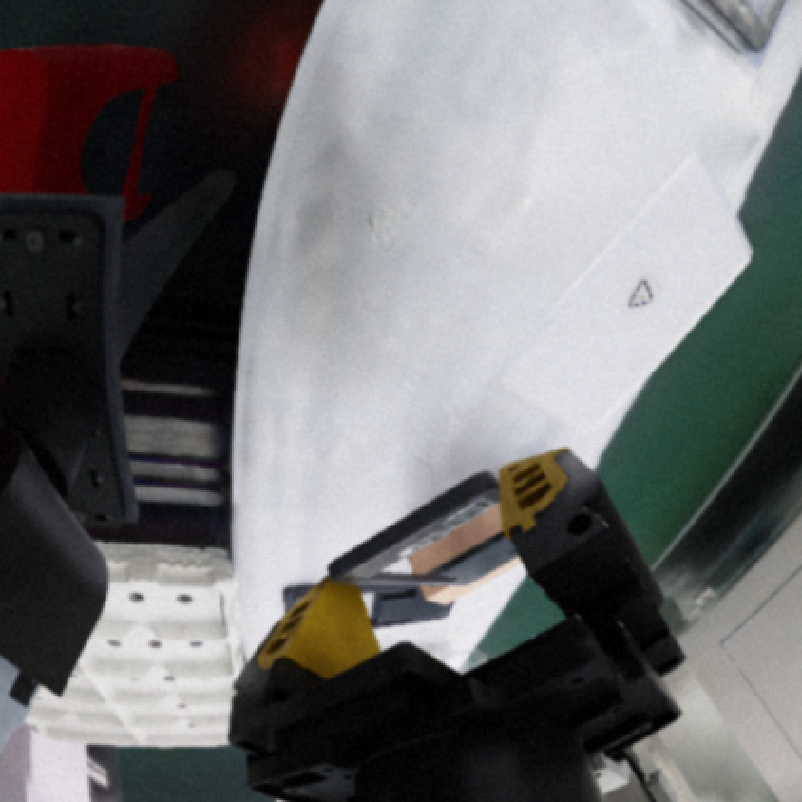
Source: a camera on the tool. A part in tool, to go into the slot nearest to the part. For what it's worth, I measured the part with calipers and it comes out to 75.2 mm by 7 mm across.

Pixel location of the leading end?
(510, 555)
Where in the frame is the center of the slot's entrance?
(482, 550)
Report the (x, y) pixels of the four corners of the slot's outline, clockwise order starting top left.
(432, 570), (527, 517), (534, 528), (438, 582)
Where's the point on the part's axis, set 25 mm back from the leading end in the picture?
(501, 553)
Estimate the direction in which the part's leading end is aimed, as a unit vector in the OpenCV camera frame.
[0.25, 0.33, 0.91]
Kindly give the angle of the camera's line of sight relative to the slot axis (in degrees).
19
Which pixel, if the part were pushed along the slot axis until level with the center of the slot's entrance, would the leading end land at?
(512, 556)
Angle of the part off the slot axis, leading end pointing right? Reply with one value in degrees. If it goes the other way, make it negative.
3
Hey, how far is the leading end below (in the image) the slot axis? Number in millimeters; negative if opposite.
5
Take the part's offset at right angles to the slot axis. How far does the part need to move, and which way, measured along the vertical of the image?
5 mm toward the top
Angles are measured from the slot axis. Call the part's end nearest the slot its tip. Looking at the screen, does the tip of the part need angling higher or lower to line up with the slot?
Lower
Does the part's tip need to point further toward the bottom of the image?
Yes
